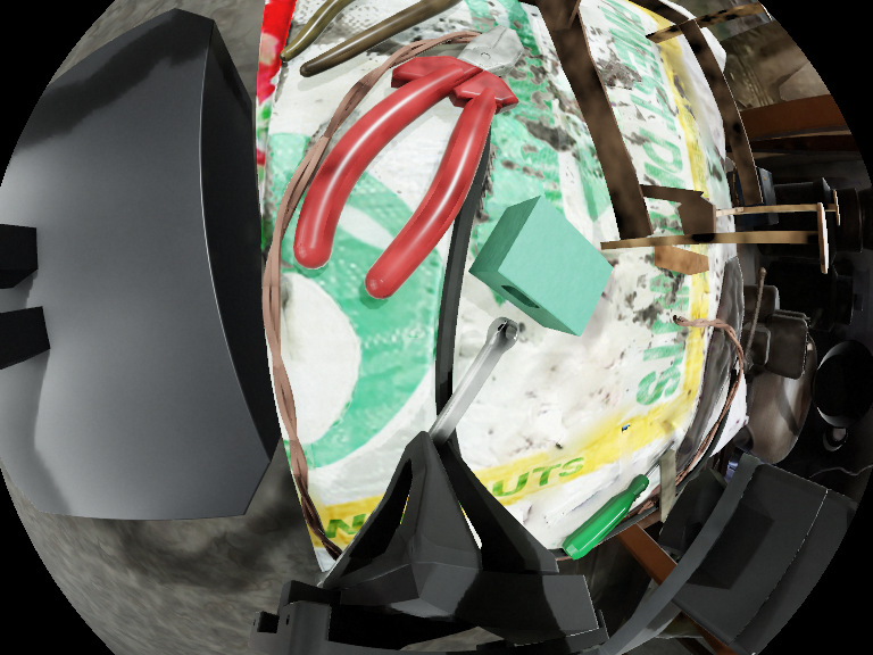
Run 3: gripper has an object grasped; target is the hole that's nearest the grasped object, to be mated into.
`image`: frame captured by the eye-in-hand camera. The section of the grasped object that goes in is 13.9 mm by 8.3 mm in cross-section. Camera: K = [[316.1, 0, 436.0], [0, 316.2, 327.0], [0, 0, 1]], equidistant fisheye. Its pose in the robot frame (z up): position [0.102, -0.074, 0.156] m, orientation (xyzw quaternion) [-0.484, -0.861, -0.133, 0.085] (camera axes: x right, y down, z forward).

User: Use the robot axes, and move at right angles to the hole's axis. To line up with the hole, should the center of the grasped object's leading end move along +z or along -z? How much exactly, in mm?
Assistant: -z, 7.2 mm

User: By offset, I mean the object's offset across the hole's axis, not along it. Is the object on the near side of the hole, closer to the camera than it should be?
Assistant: Yes

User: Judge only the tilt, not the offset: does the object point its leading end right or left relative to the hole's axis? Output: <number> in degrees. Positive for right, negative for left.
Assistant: 1.1

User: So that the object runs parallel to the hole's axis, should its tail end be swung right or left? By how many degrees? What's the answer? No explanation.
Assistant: Right, 1.1 degrees

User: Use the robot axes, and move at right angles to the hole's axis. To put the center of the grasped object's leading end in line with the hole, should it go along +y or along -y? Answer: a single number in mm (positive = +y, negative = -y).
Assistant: 1.8

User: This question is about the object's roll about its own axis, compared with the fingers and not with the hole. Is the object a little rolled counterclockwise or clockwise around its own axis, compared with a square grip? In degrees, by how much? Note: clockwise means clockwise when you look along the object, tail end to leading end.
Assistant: Clockwise, 13.9 degrees

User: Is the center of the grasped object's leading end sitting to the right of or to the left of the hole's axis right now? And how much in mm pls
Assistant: Right, 1.9 mm

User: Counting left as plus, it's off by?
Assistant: -1.9 mm

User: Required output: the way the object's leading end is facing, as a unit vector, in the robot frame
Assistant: [-1.00, 0.00, 0.04]

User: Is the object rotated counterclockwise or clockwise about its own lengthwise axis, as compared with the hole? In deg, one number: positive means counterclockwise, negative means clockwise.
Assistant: -12.6
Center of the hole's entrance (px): x=520, y=296
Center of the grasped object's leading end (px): x=511, y=319
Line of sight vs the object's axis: 82.5 degrees
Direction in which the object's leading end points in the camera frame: [0.53, -0.85, -0.02]
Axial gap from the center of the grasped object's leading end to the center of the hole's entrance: 12.9 mm
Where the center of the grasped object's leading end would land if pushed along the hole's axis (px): x=525, y=295
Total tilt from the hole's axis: 2.0 degrees
